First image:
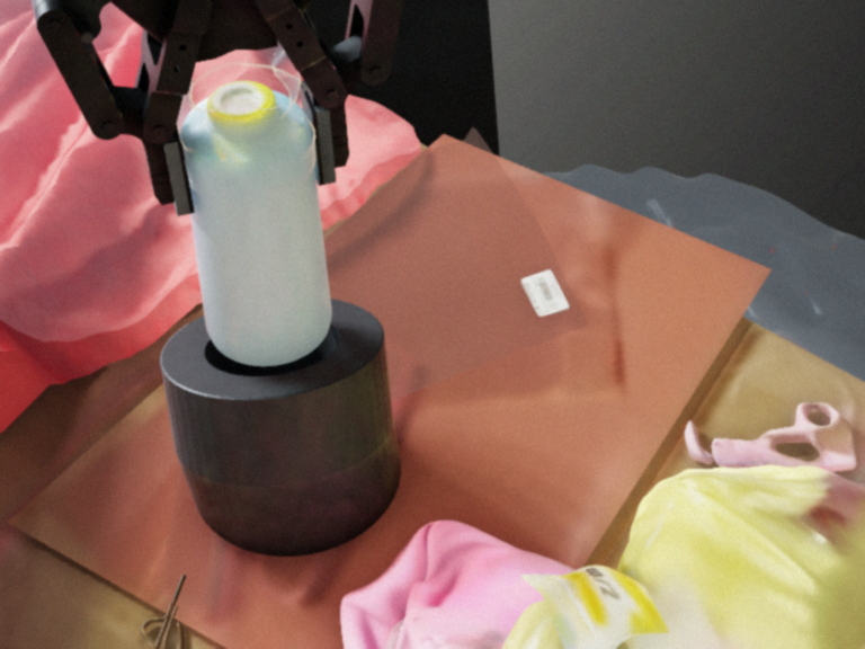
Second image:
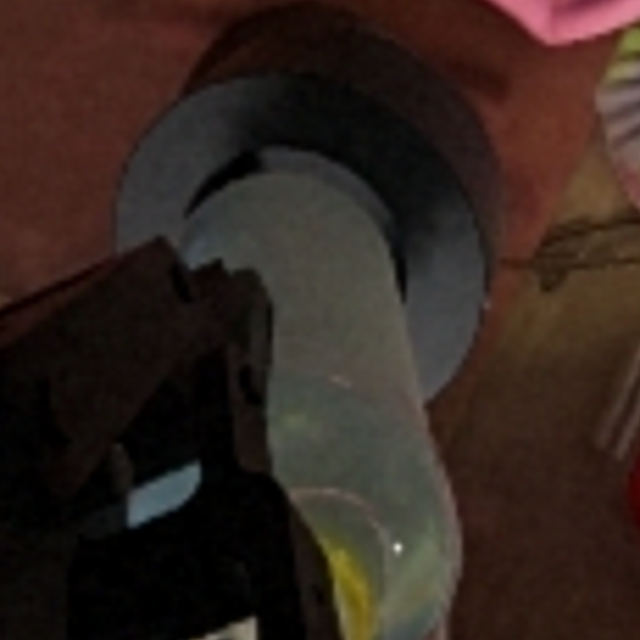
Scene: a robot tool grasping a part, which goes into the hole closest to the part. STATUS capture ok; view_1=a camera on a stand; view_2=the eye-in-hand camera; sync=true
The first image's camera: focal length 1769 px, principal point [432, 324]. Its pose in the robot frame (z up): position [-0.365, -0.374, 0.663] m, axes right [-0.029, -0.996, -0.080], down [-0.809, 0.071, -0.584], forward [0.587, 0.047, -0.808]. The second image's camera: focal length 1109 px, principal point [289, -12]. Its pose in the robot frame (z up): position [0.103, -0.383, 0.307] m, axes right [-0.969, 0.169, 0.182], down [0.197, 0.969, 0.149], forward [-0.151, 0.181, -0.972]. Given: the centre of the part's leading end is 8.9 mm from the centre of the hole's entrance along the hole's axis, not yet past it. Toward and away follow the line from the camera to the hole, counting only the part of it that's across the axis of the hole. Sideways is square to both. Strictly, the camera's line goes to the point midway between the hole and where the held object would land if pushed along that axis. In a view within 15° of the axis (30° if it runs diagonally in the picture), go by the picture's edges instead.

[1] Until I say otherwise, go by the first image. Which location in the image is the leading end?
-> [269, 325]
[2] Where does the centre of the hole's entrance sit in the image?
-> [272, 343]
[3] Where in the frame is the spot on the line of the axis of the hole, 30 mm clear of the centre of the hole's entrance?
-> [263, 280]
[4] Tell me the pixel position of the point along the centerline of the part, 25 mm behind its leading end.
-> [264, 282]
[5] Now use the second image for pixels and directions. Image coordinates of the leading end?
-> [279, 277]
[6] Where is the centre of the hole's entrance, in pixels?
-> [290, 260]
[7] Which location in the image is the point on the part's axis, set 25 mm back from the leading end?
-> [279, 321]
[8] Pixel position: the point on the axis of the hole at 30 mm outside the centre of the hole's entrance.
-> [251, 322]
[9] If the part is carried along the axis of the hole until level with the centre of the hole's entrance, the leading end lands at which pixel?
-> [290, 260]
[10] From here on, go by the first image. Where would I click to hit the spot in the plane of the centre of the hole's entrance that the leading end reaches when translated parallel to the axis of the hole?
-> [272, 343]
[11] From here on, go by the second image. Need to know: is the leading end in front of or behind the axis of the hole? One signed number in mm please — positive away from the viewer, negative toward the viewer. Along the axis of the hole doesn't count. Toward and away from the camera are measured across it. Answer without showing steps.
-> 0
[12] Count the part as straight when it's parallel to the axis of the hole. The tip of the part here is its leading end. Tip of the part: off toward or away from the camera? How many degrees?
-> Away, 14°
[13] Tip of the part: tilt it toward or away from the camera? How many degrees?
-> Toward, 14°
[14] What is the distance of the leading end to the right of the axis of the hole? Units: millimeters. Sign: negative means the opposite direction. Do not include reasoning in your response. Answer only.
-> 0
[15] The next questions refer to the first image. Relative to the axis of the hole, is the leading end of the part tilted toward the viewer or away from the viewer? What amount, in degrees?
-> 18° away
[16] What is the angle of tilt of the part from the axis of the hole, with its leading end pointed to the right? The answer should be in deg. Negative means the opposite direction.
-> 0
